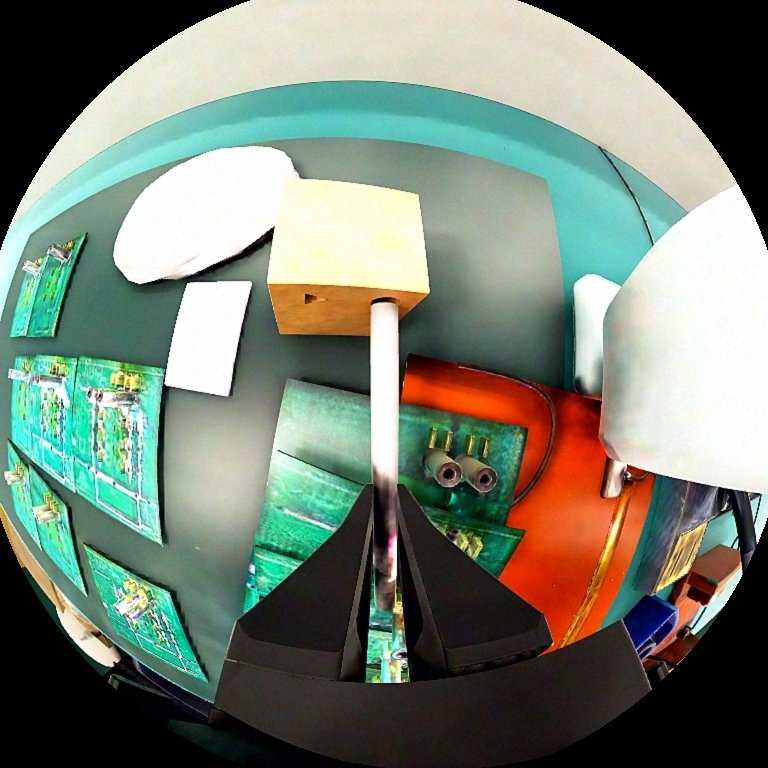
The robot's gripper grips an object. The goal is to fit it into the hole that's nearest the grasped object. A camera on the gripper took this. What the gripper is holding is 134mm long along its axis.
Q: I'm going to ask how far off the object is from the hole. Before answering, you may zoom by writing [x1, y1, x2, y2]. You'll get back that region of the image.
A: [320, 280, 460, 420]
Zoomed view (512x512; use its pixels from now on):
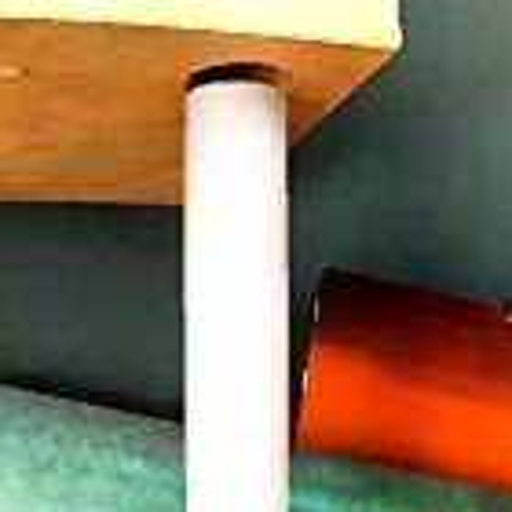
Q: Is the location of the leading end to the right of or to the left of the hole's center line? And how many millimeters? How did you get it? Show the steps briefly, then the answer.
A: Leading end at (235,92), hole at (239,84)
Gap along the axis ≈ 1.0 mm
Pushed straight in, it lands at (235,83)
Its miss has a component of 4.6 px to the left
Scale that way ≈ 10.01 px/mm
Offset = 4.6 / 10.01 = 0.5 mm
=> left, 0.5 mm
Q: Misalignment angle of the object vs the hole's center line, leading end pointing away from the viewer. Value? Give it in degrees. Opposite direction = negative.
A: -8
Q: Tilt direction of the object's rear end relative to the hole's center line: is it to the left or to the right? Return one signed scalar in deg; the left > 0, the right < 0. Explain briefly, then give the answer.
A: Leading end at (235,92)
30 mm back along its center line: (236,393)
If it were straight, that would be at (246,392)
The difference has a component of 10.7 px to the left
At about 10.41 px/mm, that's 10.7 / 10.41 = 1.0 mm
Its rear end leans asin(1.0 / 30) = 2° that way, so its leading end points to the right
=> 2
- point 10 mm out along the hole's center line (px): (243,179)
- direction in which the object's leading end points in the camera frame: [0.00, -1.00, -0.04]
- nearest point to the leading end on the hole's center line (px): (240,93)
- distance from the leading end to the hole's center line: 0.6 mm
